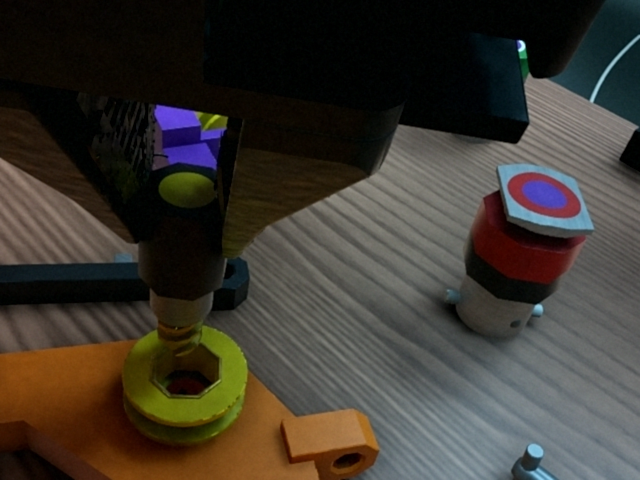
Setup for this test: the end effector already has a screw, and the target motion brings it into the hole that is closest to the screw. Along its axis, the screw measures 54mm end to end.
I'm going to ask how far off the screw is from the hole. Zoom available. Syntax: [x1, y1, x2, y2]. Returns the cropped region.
[50, 200, 270, 420]
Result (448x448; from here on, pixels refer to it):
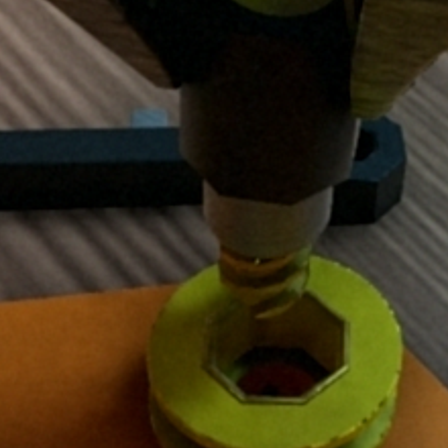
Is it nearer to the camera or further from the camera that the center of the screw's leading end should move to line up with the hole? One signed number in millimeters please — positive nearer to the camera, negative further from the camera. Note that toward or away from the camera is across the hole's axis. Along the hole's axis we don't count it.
6.2
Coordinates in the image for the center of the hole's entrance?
[277, 342]
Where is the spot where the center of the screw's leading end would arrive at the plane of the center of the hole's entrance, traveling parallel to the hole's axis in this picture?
[262, 306]
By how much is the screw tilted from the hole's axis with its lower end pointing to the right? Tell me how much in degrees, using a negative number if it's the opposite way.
-1
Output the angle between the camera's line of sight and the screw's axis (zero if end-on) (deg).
40°
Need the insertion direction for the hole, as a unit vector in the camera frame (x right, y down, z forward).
[-0.16, 0.75, 0.64]
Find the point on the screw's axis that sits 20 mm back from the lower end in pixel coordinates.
[268, 186]
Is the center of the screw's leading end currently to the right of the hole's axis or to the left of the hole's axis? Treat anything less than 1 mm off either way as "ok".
Left
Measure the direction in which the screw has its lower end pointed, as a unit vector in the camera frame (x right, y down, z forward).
[-0.17, 0.74, 0.65]
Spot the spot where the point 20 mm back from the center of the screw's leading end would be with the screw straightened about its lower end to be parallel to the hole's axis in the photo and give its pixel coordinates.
[266, 185]
